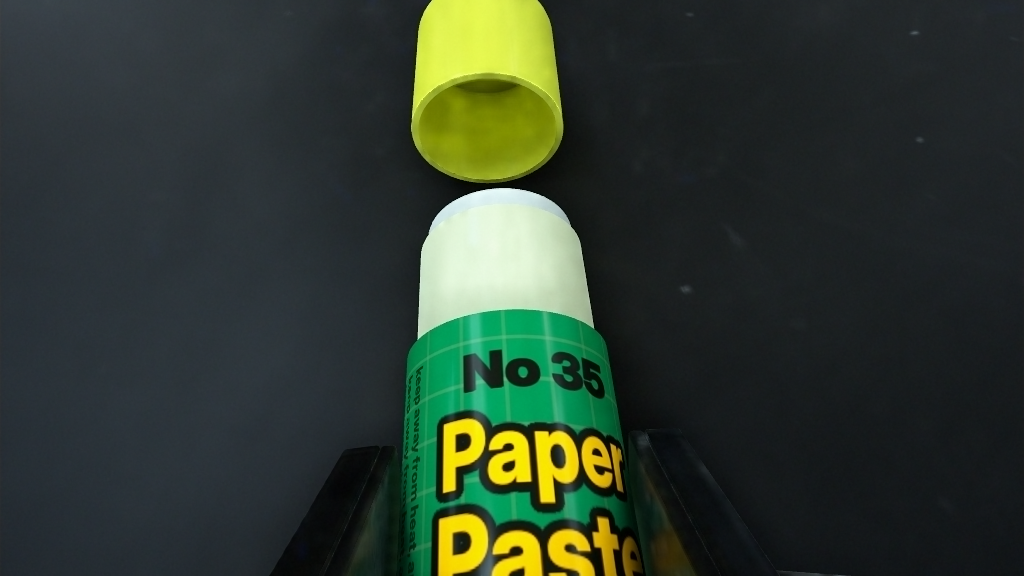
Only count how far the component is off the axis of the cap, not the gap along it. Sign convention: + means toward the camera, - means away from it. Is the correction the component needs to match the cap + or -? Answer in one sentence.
The correction is -.
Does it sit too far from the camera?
No.
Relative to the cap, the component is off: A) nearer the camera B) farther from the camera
A
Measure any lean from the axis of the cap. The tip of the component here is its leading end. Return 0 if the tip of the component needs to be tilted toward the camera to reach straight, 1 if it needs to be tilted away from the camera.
0
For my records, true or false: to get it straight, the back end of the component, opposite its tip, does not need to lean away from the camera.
False
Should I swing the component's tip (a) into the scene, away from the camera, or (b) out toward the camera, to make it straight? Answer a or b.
b
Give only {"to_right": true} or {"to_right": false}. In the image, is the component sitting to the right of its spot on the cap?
{"to_right": true}
